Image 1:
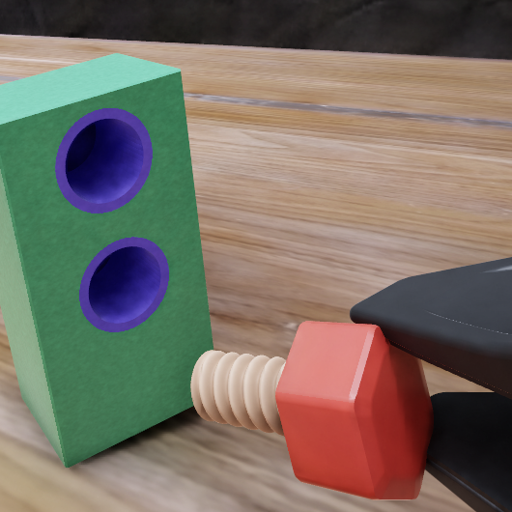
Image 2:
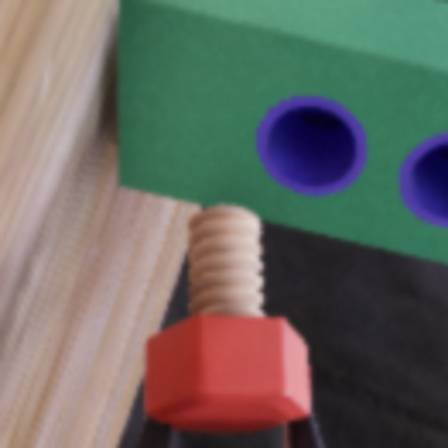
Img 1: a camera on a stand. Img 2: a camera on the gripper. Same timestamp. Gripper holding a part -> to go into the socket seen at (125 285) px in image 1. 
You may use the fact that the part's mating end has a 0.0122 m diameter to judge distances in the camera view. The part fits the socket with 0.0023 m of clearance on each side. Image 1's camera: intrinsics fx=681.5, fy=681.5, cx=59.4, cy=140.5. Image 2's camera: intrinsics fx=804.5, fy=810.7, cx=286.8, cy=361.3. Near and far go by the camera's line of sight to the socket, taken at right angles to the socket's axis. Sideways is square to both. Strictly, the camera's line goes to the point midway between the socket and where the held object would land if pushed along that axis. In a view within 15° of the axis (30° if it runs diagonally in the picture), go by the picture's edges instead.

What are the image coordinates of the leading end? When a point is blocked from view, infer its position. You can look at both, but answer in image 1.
(207, 384)
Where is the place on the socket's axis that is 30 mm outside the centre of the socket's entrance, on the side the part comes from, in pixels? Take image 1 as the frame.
(214, 362)
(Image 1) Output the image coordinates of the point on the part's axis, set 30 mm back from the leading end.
(372, 409)
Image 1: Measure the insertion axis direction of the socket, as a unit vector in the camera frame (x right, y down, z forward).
[-0.40, -0.23, 0.89]
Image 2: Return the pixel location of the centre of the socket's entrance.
(311, 148)
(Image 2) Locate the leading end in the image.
(224, 219)
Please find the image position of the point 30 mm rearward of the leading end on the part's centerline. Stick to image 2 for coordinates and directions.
(228, 391)
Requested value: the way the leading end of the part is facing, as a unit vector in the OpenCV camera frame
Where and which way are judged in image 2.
[-0.05, -0.95, 0.31]
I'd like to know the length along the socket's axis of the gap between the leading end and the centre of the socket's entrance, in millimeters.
22.2 mm
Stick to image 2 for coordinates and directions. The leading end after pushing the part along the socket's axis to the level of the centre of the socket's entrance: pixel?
(249, 147)
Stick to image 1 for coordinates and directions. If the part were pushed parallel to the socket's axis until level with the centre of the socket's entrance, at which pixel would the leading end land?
(145, 326)
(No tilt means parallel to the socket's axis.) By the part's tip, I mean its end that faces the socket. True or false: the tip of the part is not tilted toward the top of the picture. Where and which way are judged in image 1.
True
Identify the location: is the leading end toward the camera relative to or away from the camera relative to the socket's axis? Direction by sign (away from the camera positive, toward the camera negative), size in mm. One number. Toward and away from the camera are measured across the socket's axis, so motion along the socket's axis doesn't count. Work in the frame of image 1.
11.1
